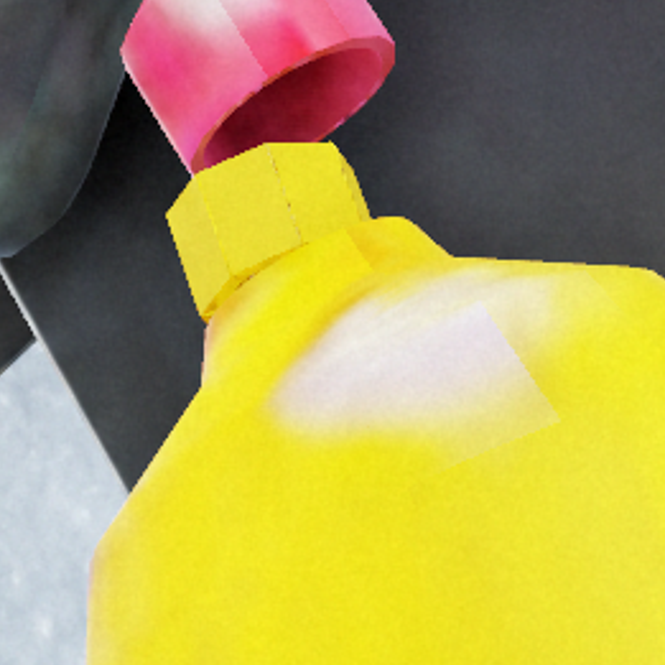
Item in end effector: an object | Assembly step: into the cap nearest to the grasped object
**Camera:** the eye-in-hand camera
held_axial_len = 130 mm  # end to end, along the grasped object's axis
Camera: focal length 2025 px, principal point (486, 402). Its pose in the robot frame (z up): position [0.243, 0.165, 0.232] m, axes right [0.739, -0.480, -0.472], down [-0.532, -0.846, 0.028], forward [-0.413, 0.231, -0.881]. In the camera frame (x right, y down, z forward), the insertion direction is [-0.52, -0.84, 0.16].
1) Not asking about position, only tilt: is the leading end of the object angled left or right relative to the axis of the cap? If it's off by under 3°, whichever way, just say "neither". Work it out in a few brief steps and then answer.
Leading end at (260, 192)
30 mm back along its center line: (383, 534)
If it were straight, that would be at (455, 515)
The difference has a component of 69.8 px left
At about 13.26 px/mm, that's 69.8 / 13.26 = 5.3 mm
Its back end leans asin(5.3 / 30) = 10° that way, so its leading end points right
Answer: Right

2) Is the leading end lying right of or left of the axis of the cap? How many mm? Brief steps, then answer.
Leading end at (260, 192), cap at (292, 110)
Gap along the axis ≈ 5.3 mm
Pushed straight in, it lands at (227, 137)
Its miss has a component of 69.8 px left
Scale that way ≈ 12.47 px/mm
Offset = 69.8 / 12.47 = 5.6 mm
Answer: Left, 5.6 mm

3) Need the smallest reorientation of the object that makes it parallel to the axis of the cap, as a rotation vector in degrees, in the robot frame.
[13, 0, 5]

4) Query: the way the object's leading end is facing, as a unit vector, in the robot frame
[0.08, 0.98, -0.15]

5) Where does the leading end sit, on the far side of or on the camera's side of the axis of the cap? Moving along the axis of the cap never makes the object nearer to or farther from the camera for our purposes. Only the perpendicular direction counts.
Camera's side

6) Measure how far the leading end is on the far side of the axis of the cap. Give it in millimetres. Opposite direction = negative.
-2.7

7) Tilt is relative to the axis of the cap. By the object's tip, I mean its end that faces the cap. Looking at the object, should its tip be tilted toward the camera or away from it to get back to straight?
toward

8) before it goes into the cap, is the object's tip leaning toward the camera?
no

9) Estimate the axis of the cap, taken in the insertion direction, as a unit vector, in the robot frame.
[0.00, 1.00, 0.08]

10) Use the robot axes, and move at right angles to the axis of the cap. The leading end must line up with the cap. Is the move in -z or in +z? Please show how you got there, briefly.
Move right ≈ 5.6 mm, along [0.90, 0.04, -0.44]
Move away from the camera ≈ 2.7 mm, along [-0.44, 0.07, -0.89]
z: 5.6 × -0.44 + 2.7 × -0.89 = -4.9 mm
Answer: -z

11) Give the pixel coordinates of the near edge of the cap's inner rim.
(275, 78)

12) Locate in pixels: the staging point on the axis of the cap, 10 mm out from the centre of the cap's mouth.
(355, 212)

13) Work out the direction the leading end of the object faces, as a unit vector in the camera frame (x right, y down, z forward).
[-0.34, -0.88, 0.33]
